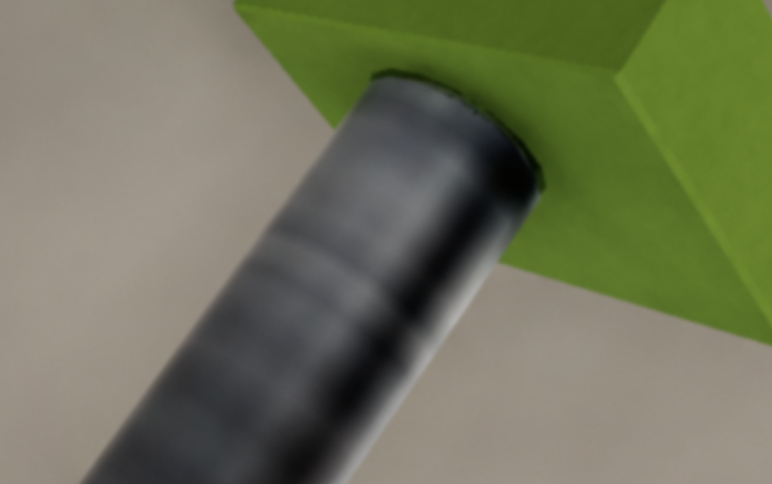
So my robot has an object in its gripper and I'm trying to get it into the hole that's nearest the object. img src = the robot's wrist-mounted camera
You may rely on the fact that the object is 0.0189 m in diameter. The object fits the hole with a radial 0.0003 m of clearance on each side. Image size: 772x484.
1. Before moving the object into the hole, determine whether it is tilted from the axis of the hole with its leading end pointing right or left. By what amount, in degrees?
1 deg right

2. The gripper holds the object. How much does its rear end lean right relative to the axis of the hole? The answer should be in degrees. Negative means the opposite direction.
-1

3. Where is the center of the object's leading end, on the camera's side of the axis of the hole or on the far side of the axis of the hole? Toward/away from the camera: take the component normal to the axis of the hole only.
Camera's side

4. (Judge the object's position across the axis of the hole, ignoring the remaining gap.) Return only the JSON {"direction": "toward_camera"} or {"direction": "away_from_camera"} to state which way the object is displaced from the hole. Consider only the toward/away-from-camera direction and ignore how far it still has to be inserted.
{"direction": "toward_camera"}

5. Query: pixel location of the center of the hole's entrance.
(455, 136)

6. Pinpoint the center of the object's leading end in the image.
(463, 128)

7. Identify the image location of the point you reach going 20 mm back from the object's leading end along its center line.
(341, 301)

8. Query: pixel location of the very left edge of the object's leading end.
(385, 73)

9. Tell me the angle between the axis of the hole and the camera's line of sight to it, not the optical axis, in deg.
69

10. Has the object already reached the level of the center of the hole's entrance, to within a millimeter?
Yes

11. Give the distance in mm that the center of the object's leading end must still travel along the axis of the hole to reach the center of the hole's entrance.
0.2 mm

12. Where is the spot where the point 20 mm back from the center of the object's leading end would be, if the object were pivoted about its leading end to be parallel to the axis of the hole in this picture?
(345, 303)

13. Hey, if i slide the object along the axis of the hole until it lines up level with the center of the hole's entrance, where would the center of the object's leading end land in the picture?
(464, 126)

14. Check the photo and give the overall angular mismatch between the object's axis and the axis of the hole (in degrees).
1
